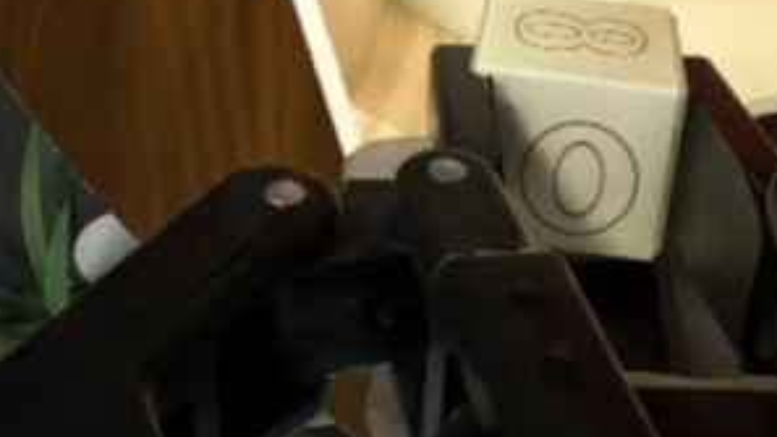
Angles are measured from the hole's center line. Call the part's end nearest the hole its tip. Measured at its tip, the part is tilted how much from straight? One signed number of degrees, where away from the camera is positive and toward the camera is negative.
+4°

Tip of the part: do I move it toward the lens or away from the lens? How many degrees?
Toward the lens, 4°

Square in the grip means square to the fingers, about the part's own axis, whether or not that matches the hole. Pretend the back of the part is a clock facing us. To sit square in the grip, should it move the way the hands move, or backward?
It should move backward, 10°.

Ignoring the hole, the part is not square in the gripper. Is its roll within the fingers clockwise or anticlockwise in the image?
Clockwise

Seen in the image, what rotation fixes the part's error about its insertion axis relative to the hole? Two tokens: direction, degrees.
anticlockwise 3

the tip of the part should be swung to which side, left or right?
right

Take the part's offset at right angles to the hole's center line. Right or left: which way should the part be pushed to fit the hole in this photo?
It should be pushed to the left.

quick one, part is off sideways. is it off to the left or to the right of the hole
to the right

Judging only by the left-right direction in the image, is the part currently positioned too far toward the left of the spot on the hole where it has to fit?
No
